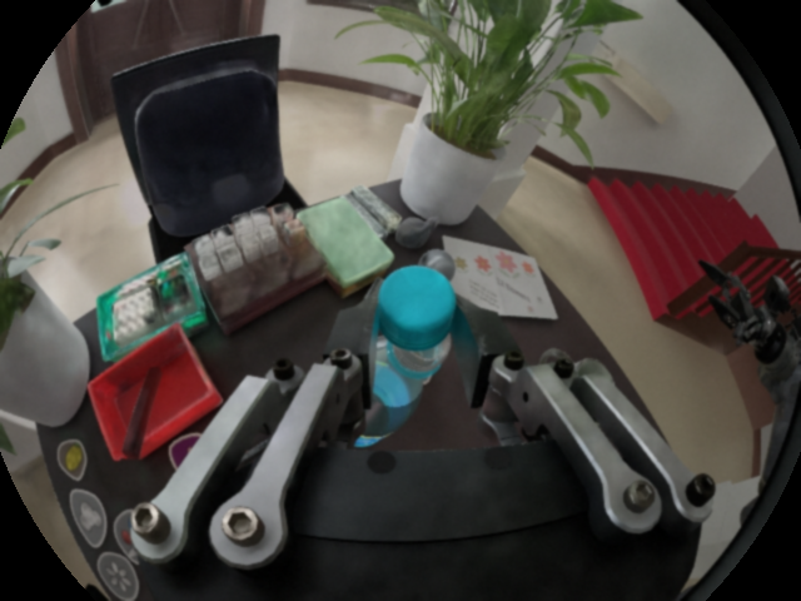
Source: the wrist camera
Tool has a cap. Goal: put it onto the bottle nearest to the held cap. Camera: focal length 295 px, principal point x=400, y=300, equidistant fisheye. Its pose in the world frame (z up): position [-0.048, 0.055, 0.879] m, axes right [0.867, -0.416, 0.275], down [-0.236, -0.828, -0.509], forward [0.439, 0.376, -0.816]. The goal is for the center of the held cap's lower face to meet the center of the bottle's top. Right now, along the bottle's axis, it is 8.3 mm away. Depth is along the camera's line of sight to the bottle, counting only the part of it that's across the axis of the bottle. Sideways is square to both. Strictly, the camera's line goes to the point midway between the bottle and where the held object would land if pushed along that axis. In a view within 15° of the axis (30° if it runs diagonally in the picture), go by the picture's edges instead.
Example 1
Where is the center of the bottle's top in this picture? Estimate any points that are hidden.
x=426, y=337
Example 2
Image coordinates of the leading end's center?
x=414, y=316
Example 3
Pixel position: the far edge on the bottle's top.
x=439, y=319
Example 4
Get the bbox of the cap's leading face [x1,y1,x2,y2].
[377, 285, 451, 351]
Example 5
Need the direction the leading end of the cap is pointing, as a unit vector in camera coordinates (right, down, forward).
[-0.02, 0.52, 0.85]
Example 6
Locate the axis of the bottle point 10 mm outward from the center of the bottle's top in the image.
x=434, y=327
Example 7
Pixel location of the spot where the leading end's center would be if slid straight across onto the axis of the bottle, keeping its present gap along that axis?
x=433, y=329
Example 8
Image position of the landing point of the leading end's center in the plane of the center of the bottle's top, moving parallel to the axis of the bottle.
x=409, y=325
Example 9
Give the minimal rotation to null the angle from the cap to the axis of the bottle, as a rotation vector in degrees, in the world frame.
[6, 13, 0]
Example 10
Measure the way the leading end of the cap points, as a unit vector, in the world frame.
[0.23, -0.10, -0.97]
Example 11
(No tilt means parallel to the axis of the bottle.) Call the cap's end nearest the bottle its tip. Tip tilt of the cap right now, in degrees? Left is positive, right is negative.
-12°
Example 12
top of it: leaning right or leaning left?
left
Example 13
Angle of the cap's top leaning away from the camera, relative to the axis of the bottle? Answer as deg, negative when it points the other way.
-9
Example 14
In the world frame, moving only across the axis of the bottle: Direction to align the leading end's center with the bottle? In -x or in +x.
+x
